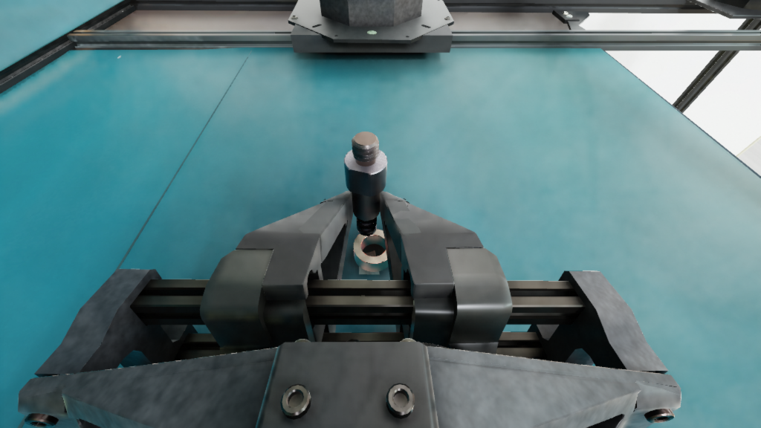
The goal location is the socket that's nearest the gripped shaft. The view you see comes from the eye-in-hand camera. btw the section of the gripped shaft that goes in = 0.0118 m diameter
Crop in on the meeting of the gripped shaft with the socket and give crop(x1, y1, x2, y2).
crop(320, 170, 430, 280)
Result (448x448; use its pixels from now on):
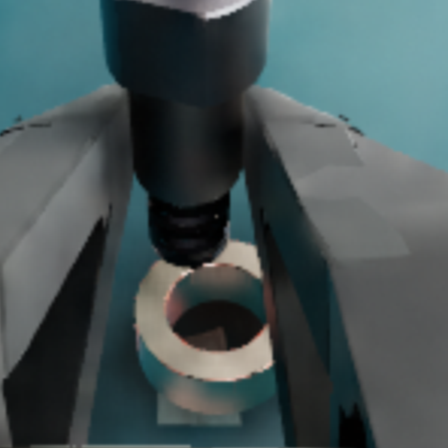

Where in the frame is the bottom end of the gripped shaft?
[190, 241]

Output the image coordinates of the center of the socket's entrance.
[217, 306]

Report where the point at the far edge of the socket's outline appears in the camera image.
[216, 264]

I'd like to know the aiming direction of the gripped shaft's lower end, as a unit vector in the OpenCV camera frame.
[-0.03, 0.62, 0.78]

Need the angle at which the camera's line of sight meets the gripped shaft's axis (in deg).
35 degrees

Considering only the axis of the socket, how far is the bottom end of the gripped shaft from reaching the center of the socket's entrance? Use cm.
0.55 cm

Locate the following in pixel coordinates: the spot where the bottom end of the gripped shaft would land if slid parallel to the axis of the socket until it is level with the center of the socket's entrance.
[191, 263]

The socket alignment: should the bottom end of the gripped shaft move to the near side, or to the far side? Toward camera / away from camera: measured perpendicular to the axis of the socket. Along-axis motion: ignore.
Near side

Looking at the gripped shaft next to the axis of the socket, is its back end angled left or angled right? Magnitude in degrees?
Right, 1 degree

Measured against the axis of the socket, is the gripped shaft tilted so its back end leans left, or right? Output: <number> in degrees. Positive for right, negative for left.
1
